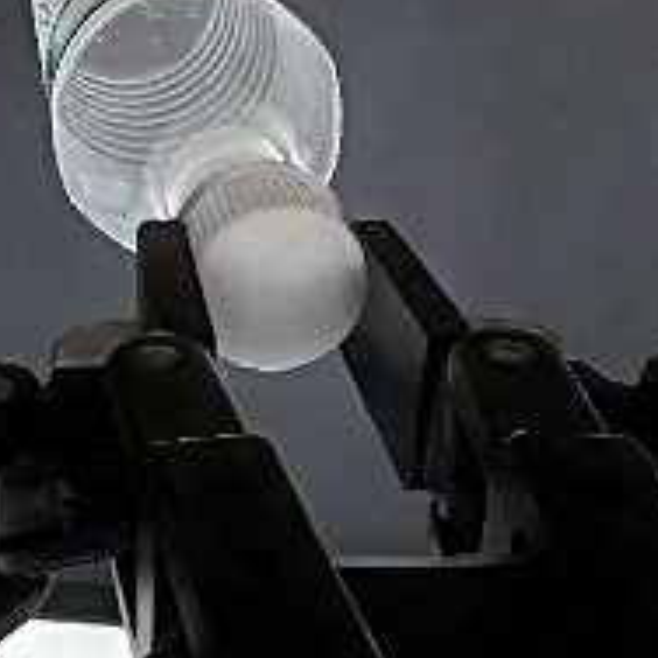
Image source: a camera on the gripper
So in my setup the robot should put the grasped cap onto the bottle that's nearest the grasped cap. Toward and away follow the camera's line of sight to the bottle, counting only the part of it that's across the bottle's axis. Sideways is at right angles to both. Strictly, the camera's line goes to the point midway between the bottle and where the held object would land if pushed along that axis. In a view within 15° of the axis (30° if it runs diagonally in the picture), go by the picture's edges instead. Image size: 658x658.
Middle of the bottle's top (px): [239, 213]
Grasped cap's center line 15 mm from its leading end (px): [276, 288]
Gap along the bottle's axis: 21.7 mm
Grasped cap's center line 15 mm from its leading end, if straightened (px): [278, 289]
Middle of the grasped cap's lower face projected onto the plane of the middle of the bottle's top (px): [230, 190]
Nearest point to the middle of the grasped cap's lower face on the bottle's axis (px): [266, 269]
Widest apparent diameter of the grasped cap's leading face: 183 px
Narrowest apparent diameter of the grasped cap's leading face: 163 px
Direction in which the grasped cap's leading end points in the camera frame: [-0.03, -0.36, 0.93]
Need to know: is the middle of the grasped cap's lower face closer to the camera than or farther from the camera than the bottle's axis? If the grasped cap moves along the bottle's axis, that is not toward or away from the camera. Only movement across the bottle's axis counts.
Closer
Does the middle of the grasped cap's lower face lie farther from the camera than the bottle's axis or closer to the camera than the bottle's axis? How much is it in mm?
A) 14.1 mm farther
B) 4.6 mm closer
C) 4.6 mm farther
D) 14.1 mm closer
B
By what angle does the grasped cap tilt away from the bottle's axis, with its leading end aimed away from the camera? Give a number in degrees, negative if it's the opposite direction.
1
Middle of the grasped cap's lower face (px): [256, 244]
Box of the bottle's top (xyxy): [174, 151, 304, 271]
